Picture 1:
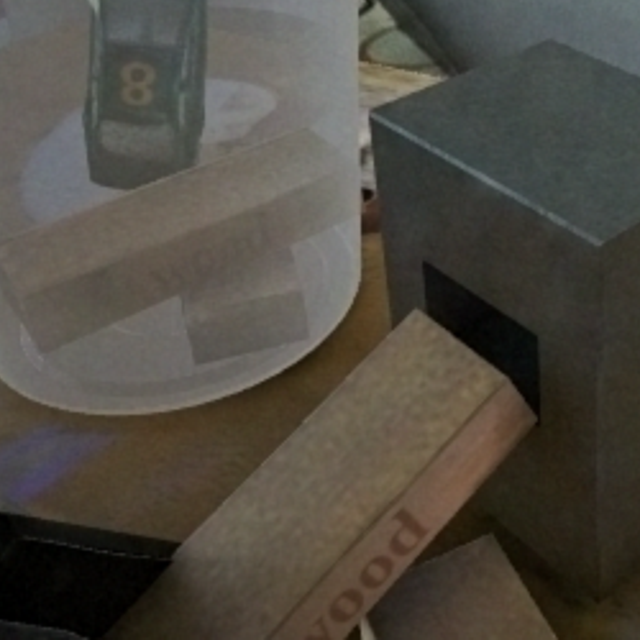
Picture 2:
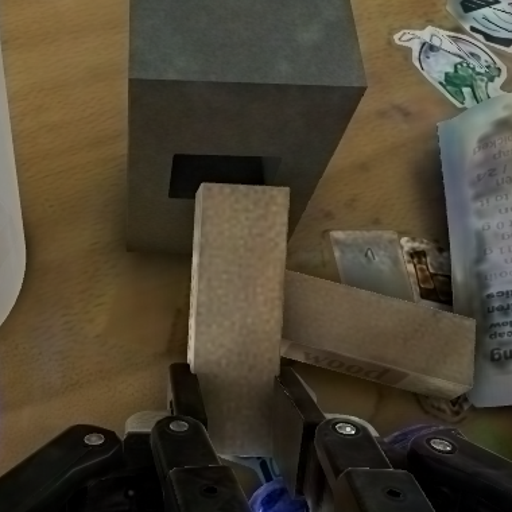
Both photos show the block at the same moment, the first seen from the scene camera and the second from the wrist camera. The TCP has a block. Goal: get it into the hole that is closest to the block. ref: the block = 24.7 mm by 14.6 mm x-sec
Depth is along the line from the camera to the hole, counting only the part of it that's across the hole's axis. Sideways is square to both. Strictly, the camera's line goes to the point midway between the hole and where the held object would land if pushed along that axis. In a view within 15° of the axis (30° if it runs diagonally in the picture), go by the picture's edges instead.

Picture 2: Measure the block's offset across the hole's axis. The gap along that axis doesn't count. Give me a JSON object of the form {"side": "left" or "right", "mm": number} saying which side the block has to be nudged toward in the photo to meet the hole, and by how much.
{"side": "left", "mm": 5}
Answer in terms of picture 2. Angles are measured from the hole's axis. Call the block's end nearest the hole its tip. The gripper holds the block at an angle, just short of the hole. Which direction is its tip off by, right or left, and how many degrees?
Right, 7 degrees
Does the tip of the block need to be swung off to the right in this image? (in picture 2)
No.
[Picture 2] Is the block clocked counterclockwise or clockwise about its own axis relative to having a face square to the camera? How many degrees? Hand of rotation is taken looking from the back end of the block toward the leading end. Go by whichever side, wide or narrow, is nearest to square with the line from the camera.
10° clockwise
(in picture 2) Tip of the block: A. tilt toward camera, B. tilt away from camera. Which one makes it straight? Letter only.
B
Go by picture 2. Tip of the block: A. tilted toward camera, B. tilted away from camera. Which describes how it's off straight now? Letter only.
A
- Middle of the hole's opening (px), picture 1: (480, 342)
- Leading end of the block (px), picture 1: (477, 362)
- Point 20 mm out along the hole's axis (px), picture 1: (385, 399)
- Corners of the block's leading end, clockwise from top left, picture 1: (415, 305), (508, 377), (540, 420), (450, 349)
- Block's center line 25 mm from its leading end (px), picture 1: (368, 478)
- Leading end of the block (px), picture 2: (241, 189)
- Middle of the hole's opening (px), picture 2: (222, 178)
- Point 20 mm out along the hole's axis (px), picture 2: (226, 237)
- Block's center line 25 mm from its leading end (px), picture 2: (236, 276)
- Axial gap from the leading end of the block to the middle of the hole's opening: 5 mm
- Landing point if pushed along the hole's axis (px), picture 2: (240, 176)
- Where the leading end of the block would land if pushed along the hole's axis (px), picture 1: (498, 349)
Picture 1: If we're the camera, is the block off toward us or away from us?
toward us
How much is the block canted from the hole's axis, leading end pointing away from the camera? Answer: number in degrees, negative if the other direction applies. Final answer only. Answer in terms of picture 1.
-20
